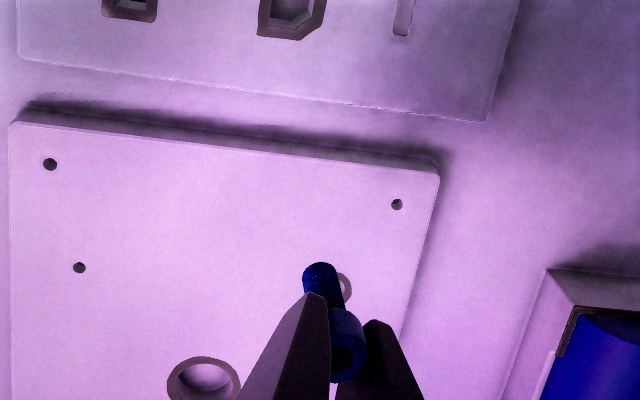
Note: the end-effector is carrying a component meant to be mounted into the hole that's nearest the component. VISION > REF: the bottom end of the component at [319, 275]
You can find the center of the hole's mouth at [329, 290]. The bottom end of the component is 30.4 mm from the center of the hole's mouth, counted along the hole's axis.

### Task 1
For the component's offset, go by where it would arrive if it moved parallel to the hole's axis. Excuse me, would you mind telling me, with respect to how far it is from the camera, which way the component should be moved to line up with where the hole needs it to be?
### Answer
Farther from the camera
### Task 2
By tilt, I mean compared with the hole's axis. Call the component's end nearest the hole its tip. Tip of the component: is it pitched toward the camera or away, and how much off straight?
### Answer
Toward, 3°
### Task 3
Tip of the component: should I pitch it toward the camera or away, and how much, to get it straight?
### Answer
Away, 3°
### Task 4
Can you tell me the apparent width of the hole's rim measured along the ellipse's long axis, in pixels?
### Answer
31 px
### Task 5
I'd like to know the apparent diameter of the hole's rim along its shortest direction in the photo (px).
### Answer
26 px
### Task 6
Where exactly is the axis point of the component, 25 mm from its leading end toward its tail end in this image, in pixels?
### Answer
[332, 346]
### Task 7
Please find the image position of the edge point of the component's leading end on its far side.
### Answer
[322, 289]
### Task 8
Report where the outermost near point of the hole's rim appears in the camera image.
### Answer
[326, 277]
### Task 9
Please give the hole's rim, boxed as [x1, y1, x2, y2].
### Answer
[314, 276, 344, 303]
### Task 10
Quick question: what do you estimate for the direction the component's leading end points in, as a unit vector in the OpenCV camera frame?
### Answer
[-0.11, -0.47, 0.88]
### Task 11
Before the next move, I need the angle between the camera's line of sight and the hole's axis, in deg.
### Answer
33°
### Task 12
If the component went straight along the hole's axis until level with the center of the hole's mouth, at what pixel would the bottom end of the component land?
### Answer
[307, 216]
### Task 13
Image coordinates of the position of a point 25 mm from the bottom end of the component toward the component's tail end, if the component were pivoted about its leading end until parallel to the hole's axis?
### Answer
[332, 341]
